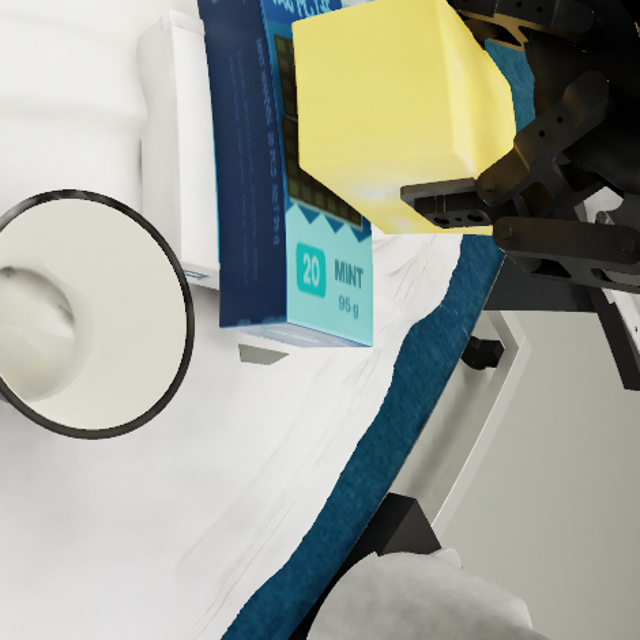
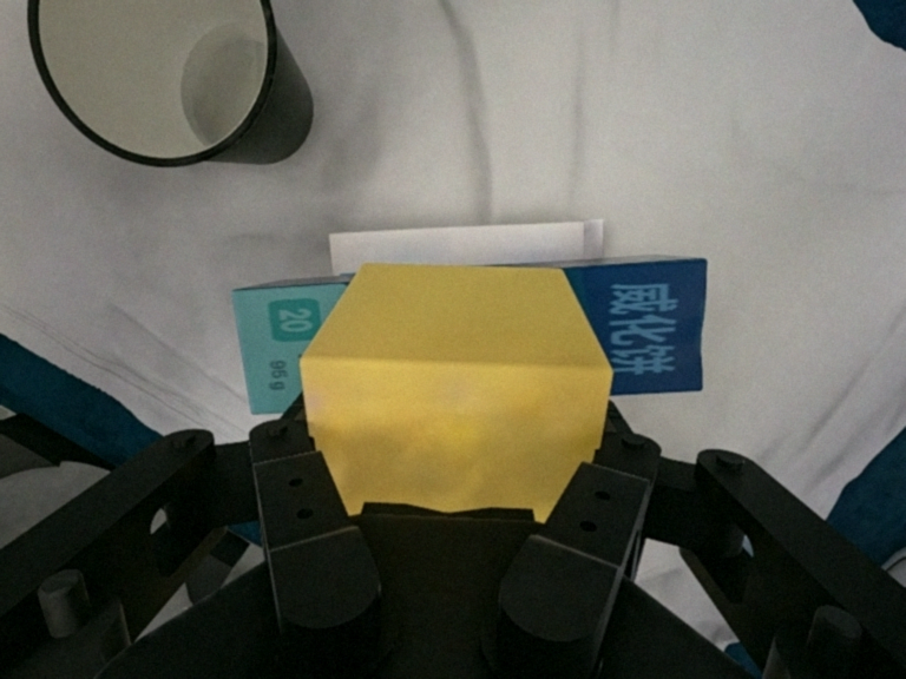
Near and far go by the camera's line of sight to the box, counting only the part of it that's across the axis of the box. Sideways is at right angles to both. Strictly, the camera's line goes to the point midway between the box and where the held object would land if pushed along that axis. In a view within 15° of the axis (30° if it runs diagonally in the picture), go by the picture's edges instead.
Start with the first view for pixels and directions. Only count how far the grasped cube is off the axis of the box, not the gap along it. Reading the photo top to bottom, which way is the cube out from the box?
Toward the bottom
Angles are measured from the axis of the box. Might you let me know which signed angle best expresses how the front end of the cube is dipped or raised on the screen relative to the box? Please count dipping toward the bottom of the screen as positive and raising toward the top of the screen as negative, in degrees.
-8.2°
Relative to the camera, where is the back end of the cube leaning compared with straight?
Away from the camera
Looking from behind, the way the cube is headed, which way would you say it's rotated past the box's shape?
Clockwise.
